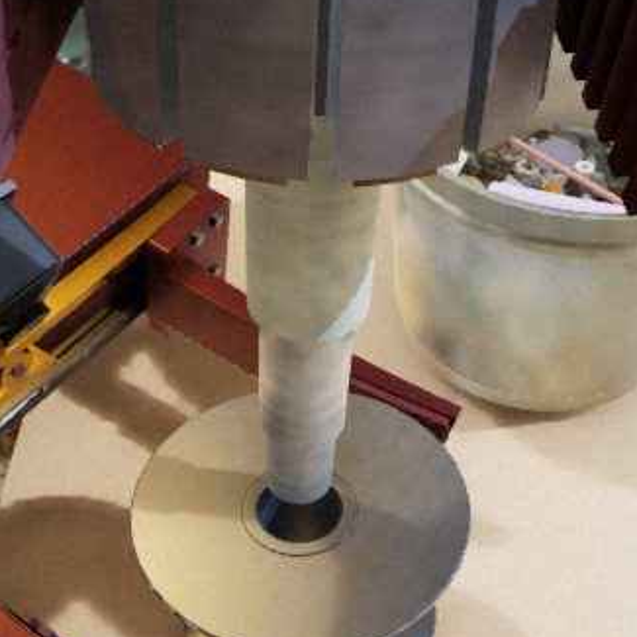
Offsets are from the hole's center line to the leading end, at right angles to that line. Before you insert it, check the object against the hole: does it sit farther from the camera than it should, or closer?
Farther

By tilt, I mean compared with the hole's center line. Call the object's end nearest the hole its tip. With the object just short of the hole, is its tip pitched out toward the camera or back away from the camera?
Out toward the camera

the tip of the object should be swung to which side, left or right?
right
